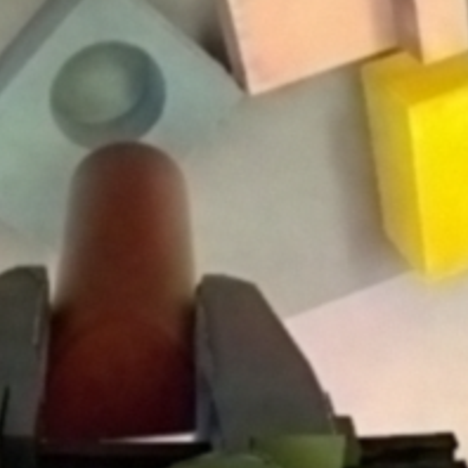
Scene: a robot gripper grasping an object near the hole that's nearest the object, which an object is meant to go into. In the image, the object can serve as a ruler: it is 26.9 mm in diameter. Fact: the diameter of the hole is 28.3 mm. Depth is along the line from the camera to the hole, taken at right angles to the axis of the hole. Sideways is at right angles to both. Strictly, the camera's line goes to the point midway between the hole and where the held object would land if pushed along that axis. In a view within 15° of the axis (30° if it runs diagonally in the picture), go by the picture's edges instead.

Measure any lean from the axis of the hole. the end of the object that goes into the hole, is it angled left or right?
right

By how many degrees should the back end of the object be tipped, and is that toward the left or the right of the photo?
12°, toward the right.

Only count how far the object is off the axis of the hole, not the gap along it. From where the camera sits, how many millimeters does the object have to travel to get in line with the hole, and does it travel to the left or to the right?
5.3 mm, to the right

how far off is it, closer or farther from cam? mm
farther, 12.0 mm

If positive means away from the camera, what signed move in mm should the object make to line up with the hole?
-12.0 mm

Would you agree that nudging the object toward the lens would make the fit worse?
No
